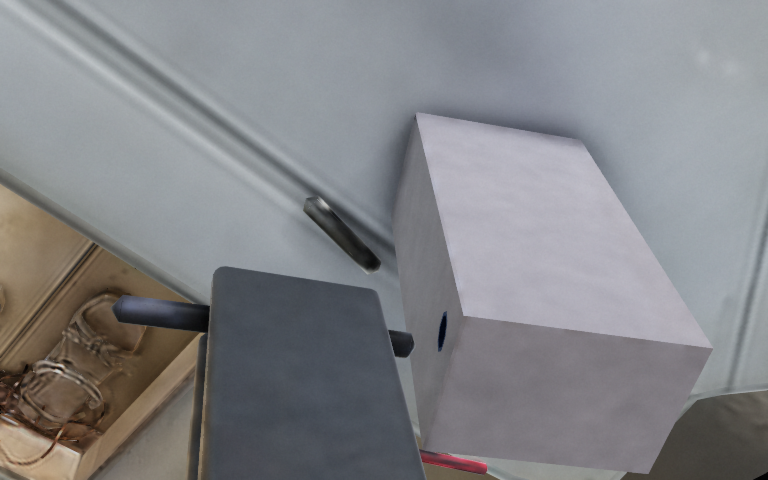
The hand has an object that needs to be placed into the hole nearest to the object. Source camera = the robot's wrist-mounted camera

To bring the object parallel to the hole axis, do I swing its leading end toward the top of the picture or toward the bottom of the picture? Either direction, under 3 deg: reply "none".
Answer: none
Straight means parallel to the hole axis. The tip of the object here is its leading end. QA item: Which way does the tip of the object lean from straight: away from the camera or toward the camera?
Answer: The tip leans 7° away from the camera.
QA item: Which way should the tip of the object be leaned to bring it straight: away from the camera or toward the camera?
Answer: The tip should be leaned 7° toward the camera.
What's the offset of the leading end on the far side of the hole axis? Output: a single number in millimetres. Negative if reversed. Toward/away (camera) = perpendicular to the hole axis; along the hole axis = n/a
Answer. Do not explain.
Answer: -7.4
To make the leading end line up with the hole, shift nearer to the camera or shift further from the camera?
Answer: Further
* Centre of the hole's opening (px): (442, 331)
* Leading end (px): (416, 346)
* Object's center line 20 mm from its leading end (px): (298, 331)
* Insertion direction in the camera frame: [0.98, 0.14, 0.16]
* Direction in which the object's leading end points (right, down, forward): [0.95, 0.16, 0.27]
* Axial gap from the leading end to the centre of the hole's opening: 5.9 mm
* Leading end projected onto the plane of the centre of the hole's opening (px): (450, 350)
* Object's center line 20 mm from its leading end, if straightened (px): (296, 331)
